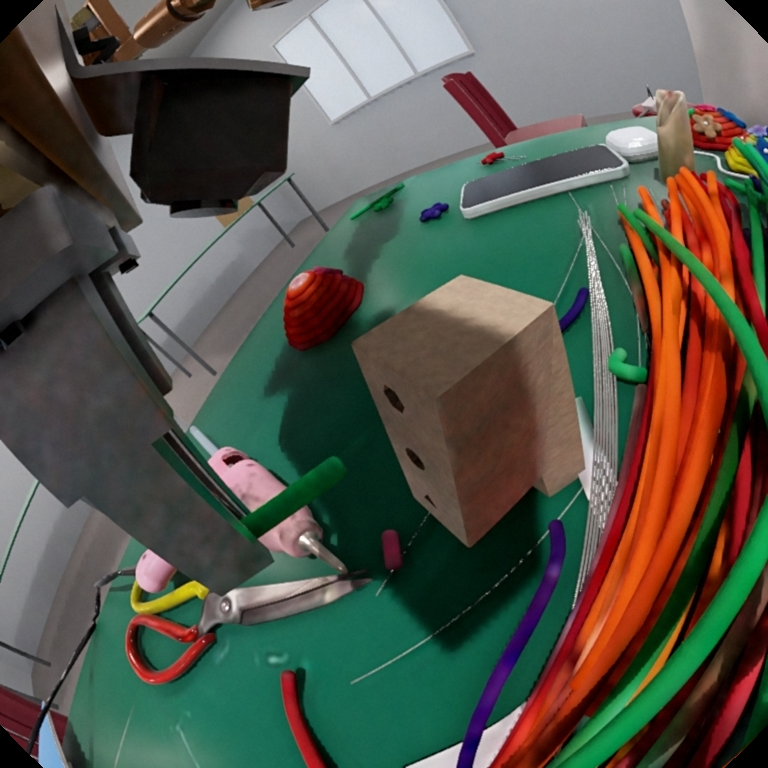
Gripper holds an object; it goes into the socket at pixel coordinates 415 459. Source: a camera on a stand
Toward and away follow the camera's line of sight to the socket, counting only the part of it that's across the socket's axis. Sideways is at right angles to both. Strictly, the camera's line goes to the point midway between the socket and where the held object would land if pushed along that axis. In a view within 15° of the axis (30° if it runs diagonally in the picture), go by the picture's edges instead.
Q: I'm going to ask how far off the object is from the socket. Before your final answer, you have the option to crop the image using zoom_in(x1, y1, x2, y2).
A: zoom_in(210, 330, 470, 590)
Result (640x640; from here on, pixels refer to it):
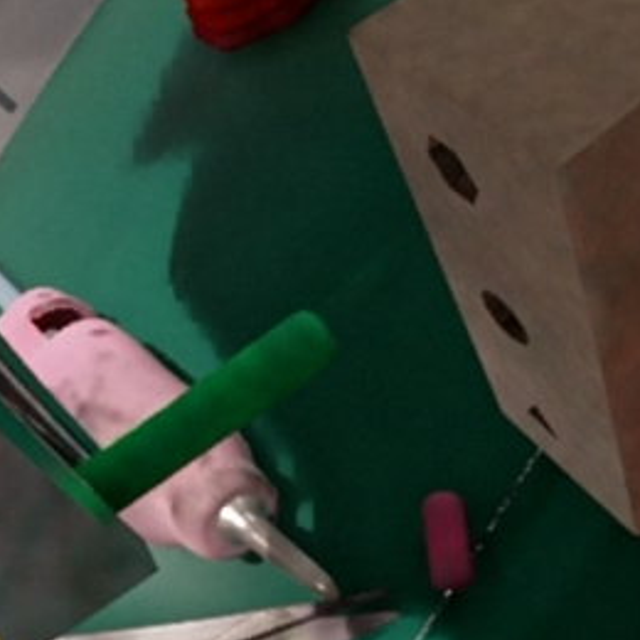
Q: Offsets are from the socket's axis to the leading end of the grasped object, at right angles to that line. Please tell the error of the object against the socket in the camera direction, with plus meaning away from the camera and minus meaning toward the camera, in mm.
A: +4.6 mm
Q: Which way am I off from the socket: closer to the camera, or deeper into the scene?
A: Deeper into the scene.
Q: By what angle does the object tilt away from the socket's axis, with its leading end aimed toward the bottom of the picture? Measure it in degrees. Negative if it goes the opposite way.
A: 0
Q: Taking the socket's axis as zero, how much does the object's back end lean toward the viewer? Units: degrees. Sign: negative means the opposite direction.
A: 1
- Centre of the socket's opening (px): [504, 318]
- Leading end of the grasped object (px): [326, 329]
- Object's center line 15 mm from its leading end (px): [200, 418]
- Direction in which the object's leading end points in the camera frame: [0.78, -0.54, 0.33]
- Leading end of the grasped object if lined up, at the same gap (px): [391, 407]
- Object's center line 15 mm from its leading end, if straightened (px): [201, 419]
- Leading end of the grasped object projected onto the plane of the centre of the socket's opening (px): [434, 248]
